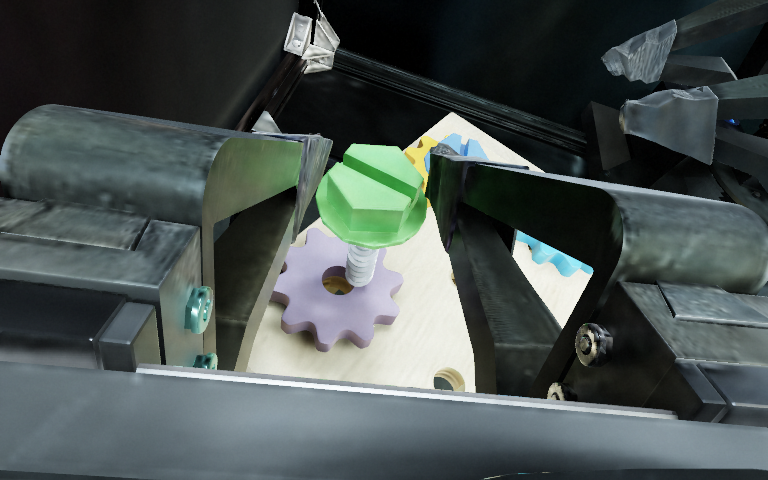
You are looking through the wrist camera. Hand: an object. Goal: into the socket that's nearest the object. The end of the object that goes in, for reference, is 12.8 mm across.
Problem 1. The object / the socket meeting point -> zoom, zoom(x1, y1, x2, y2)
zoom(310, 200, 440, 330)
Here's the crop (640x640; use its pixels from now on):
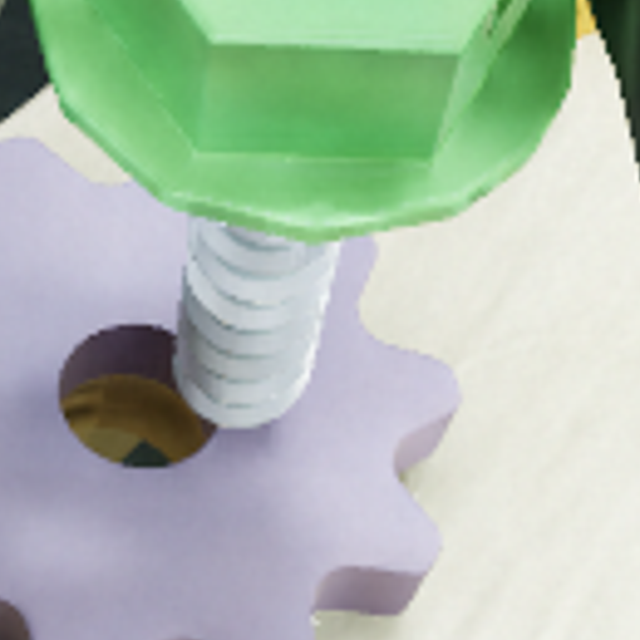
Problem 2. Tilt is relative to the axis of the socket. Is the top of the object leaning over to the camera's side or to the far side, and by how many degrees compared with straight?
To the camera's side, 5 degrees.
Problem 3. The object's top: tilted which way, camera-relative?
Toward the camera.
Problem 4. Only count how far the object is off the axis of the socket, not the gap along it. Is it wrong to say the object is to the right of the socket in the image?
No
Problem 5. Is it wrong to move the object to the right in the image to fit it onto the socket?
Yes
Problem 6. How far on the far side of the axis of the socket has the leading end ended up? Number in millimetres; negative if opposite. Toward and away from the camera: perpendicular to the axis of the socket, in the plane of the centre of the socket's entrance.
3
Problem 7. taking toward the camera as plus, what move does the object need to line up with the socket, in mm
+3 mm
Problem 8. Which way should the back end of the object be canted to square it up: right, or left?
It should be canted right.
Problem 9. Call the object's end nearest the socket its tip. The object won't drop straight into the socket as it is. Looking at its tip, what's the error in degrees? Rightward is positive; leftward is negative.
+5°
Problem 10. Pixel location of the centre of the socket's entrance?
(141, 393)
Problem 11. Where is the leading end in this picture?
(240, 370)
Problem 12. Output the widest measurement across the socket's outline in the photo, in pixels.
166
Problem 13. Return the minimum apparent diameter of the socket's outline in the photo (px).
140
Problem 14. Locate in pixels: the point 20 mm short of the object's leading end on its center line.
(263, 242)
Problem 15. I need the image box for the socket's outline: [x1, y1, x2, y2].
[58, 322, 222, 467]
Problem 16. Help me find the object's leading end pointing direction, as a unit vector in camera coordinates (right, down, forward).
[-0.13, 0.53, 0.84]
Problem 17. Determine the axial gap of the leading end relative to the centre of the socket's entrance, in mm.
3
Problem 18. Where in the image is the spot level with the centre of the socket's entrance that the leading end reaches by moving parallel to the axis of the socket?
(233, 388)
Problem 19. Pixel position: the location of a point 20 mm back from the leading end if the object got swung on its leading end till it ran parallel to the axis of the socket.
(290, 232)
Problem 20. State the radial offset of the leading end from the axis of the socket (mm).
8
